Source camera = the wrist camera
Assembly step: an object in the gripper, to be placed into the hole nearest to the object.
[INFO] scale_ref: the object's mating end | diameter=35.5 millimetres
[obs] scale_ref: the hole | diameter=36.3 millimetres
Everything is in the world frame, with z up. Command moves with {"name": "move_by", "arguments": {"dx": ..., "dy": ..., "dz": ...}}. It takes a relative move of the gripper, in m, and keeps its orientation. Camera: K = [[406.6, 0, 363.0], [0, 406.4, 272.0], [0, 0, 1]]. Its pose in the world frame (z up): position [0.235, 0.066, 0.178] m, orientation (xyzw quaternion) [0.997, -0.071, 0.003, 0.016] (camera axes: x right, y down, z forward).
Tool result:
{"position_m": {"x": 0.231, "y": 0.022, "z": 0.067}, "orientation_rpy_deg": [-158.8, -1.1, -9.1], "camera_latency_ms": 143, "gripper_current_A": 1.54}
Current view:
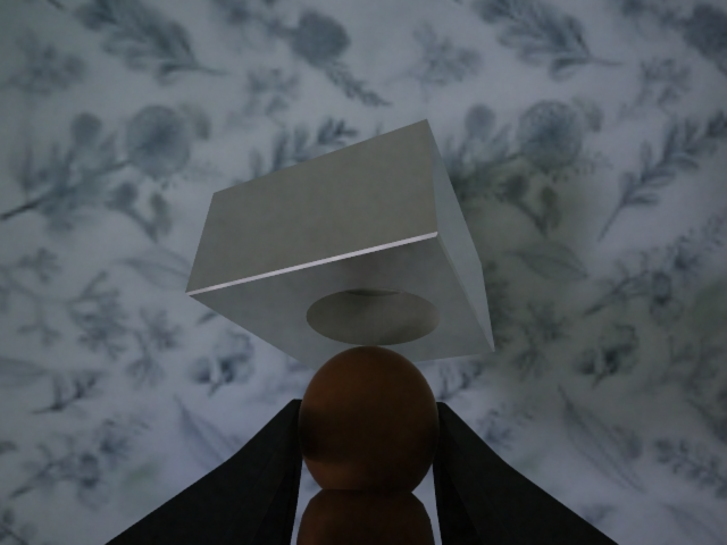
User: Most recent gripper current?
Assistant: 1.54 A
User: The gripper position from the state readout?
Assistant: {"x": 0.231, "y": 0.022, "z": 0.067}
